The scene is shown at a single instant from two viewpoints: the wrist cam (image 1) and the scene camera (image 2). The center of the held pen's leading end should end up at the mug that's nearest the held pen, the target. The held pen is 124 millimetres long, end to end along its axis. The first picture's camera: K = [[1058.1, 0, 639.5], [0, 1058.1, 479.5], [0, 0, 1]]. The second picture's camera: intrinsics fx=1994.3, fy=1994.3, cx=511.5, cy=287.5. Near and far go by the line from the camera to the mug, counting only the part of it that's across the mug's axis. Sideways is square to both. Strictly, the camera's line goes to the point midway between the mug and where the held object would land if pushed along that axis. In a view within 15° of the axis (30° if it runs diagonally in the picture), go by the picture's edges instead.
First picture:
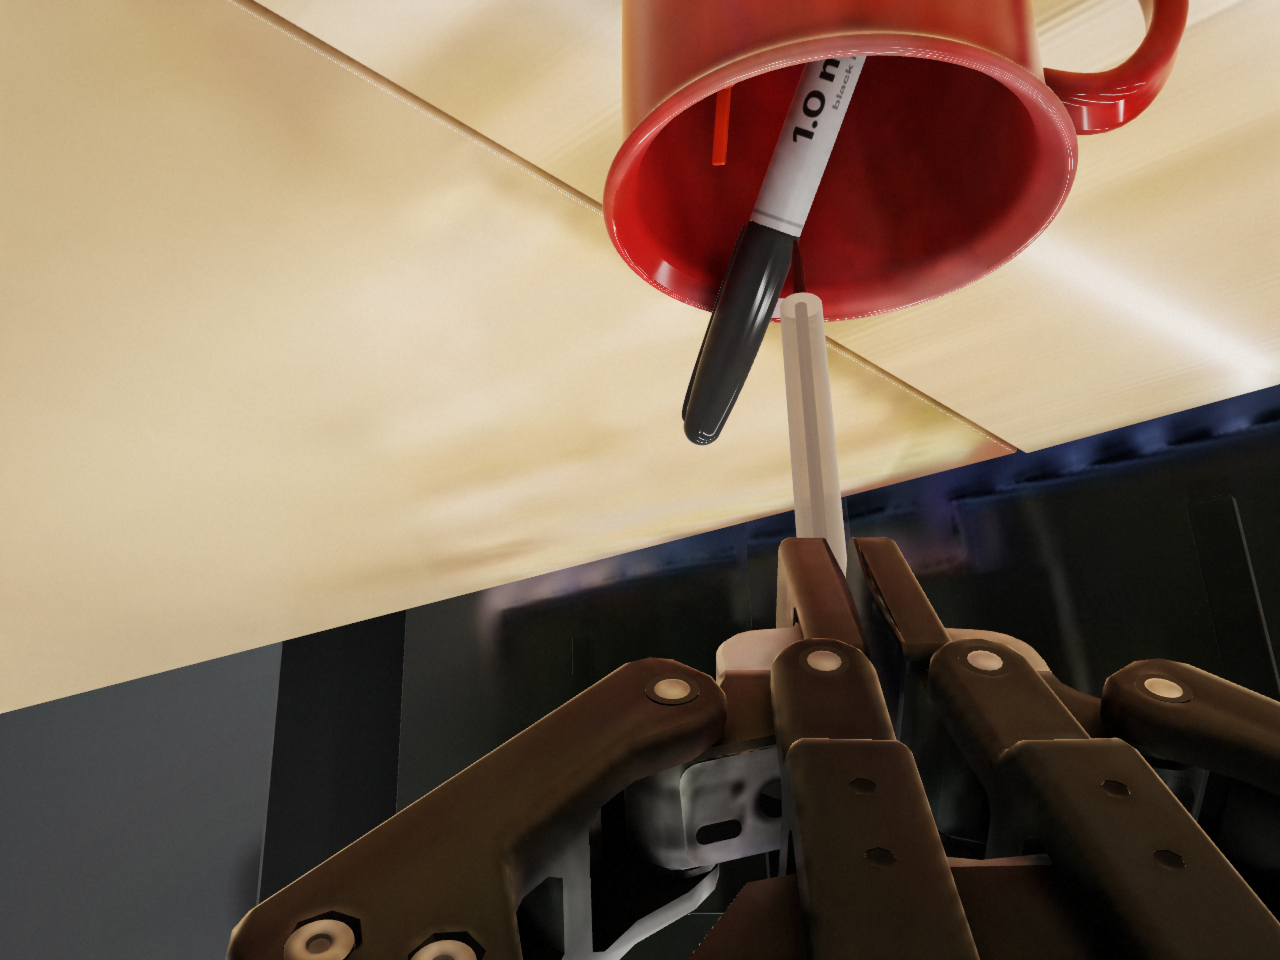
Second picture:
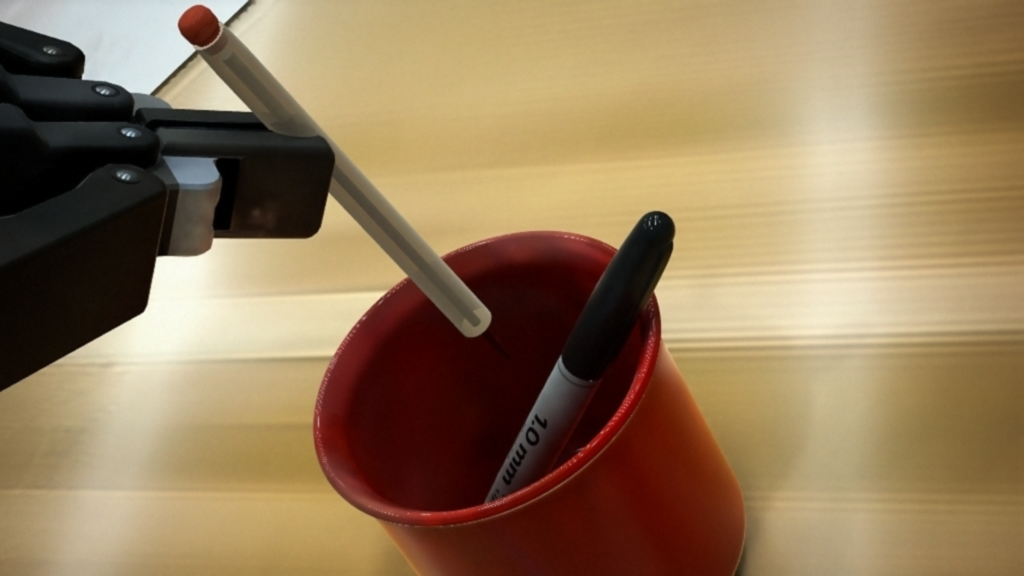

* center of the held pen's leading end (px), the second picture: (511, 360)
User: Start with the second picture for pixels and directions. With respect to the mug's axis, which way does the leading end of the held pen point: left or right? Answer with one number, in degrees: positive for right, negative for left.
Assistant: 8
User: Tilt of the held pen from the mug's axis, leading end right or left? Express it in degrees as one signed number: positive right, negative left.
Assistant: 8
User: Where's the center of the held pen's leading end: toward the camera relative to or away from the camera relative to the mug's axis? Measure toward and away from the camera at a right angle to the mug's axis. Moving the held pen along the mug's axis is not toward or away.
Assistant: toward
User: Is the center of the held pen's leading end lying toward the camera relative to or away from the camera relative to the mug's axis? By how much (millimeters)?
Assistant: toward, 6 mm
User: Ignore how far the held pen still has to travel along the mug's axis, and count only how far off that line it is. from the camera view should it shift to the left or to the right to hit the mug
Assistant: to the left
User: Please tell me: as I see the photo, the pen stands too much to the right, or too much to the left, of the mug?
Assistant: Too much to the right
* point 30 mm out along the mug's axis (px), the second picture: (427, 283)
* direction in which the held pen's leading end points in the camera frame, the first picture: [0.01, -0.88, 0.48]
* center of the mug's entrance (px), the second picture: (480, 366)
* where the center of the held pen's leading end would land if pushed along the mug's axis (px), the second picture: (514, 364)
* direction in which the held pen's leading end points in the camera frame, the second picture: [0.50, 0.56, 0.67]
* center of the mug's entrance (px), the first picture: (832, 214)
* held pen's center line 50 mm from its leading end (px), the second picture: (396, 237)
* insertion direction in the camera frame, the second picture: [0.39, 0.65, 0.65]
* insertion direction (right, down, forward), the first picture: [-0.01, -0.94, 0.35]
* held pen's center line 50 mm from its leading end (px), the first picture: (813, 460)
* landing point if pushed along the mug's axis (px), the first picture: (794, 233)
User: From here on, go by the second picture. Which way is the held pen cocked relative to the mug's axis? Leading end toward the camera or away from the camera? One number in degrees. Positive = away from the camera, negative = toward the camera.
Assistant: 1
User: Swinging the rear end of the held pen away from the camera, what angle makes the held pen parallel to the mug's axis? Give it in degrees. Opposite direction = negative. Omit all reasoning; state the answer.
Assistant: 1
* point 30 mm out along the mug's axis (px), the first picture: (843, 353)
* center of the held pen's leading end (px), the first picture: (795, 241)
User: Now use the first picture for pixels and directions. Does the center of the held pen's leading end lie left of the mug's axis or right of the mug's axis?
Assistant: left
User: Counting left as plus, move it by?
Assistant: -8 mm
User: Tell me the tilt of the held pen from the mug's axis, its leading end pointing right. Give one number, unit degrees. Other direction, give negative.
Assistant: -1
